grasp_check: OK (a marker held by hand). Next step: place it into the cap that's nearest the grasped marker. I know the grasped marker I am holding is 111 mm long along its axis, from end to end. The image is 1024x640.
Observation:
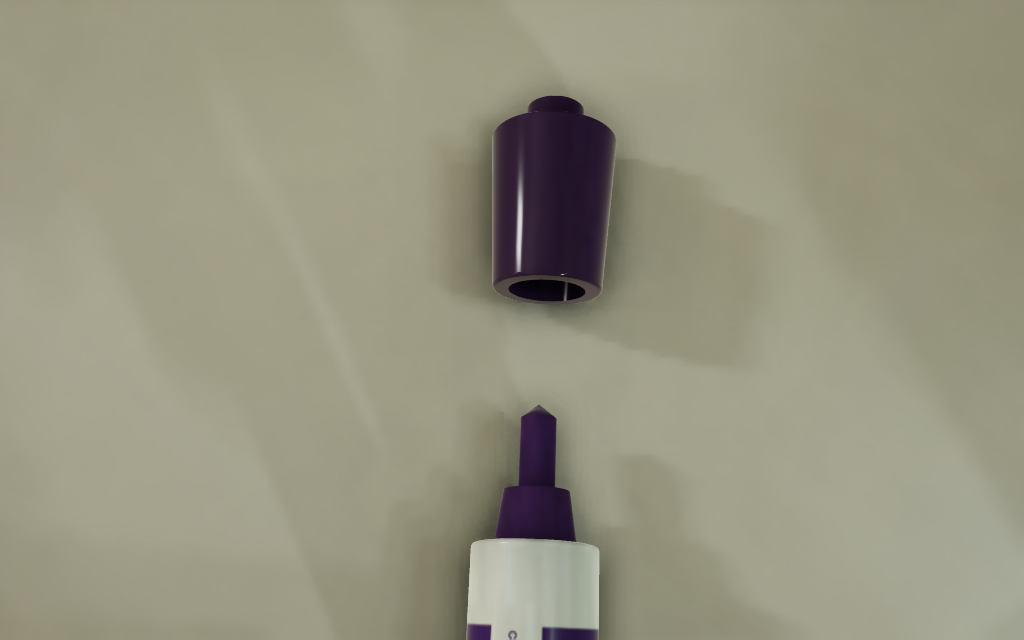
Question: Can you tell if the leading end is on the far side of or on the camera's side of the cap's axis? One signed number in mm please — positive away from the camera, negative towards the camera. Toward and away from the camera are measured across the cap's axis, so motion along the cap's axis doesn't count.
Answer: -0.2
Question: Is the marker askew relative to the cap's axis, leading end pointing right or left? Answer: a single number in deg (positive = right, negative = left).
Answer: -1
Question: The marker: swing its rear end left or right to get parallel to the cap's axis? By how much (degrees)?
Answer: left, 1°
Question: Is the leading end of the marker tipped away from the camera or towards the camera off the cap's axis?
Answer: away
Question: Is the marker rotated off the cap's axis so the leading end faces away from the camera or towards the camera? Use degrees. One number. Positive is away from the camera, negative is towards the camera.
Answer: 7
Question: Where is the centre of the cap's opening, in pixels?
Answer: (546, 290)
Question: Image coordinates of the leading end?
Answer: (539, 404)
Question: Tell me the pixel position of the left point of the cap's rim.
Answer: (508, 289)
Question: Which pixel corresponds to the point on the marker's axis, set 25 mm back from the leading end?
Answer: (533, 592)
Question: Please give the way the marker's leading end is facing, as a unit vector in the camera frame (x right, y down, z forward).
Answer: [0.04, -0.93, 0.35]
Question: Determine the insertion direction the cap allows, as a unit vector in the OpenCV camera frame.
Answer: [0.06, -0.97, 0.24]
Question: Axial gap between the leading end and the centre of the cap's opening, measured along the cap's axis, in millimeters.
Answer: 16.7 mm
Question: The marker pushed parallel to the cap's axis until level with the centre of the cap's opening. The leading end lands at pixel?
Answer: (544, 290)
